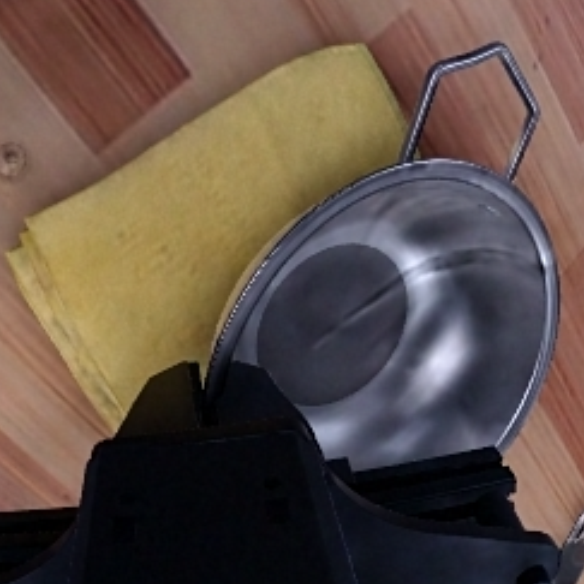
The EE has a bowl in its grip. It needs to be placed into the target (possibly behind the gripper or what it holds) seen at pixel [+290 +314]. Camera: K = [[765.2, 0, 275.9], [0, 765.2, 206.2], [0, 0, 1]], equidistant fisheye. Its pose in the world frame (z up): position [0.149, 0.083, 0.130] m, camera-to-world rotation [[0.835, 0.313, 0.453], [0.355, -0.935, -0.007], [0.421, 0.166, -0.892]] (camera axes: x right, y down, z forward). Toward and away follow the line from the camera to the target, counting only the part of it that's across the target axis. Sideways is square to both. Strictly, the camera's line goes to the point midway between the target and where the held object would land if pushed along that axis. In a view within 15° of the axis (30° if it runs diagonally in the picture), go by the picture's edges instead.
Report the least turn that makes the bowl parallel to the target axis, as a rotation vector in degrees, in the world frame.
[-5, -5, 0]
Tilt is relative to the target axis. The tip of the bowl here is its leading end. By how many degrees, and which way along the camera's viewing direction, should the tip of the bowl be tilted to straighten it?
6° away from the camera
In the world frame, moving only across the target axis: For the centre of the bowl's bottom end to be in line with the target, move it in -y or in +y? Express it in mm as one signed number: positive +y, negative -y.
-0.8
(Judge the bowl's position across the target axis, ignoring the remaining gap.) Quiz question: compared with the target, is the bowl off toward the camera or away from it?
Away from it
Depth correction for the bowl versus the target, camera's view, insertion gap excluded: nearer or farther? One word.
nearer
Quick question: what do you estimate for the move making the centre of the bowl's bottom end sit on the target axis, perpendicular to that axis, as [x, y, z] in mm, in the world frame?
[-9.9, -0.8, 0.0]
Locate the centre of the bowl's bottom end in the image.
[334, 327]
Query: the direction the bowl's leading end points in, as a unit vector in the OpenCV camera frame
[-0.46, -0.27, 0.84]
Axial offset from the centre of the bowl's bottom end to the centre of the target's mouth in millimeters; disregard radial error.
5.5 mm
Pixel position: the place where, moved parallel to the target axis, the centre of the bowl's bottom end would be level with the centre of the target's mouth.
[323, 320]
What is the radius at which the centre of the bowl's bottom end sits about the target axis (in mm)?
10.0 mm
